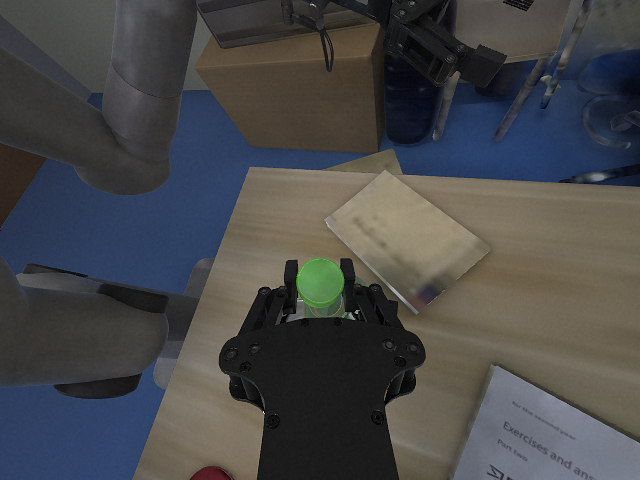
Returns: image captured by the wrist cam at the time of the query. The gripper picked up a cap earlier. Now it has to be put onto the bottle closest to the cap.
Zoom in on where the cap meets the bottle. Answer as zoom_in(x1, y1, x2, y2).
zoom_in(240, 220, 360, 340)
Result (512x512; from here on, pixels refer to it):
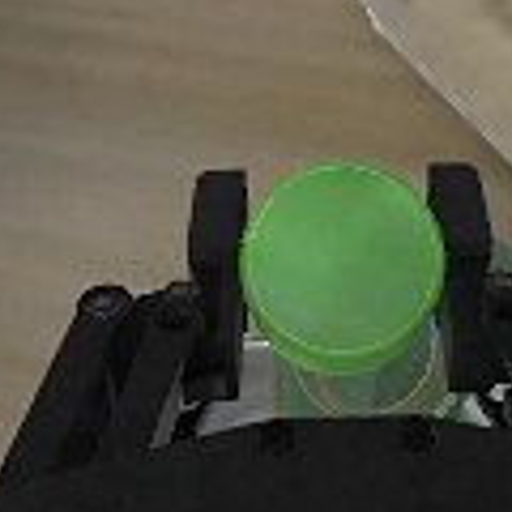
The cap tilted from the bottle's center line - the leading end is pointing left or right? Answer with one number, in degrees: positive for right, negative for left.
-14.6
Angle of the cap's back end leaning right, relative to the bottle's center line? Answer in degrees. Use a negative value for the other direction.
14.6
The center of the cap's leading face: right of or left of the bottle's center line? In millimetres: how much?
left, 2.8 mm
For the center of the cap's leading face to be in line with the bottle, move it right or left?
right
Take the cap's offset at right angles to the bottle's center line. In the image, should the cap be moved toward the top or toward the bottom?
Bottom
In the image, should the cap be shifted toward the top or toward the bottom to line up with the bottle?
Toward the bottom
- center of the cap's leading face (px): (340, 278)
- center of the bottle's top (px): (365, 341)
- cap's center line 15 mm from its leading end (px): (340, 259)
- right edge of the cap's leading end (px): (435, 277)
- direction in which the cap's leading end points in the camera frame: [0.00, 0.35, 0.94]
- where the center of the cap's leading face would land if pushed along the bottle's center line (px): (347, 283)
